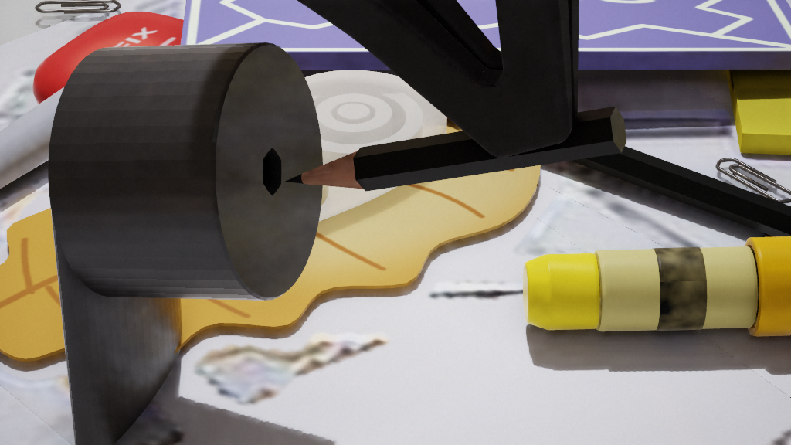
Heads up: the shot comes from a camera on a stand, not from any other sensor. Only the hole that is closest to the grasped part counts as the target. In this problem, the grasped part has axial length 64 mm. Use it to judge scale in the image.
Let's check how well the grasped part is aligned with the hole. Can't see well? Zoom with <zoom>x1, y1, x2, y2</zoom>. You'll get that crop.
<zoom>240, 30, 460, 250</zoom>
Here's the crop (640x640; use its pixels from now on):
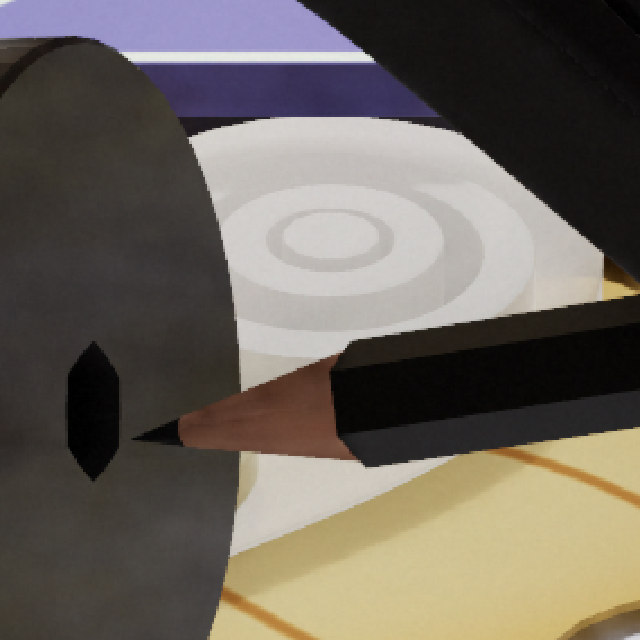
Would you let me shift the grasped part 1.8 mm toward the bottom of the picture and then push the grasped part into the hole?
No. That move goes the wrong way. Swing the grasped part's back end 8° toward the bottom of the picture and 4° away from the viewer, pivoting on its leading end. Move the grasped part 1.8 mm toward the top of the picture. Then guide it straight in.
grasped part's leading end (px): (129, 439)
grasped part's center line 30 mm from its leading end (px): (565, 372)
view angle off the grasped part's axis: 62°
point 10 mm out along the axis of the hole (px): (240, 410)
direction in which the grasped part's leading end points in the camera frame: [-0.90, 0.13, 0.43]
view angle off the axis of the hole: 65°
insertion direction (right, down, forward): [-0.93, -0.01, 0.37]
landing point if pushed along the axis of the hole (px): (90, 440)
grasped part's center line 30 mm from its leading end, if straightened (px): (582, 439)
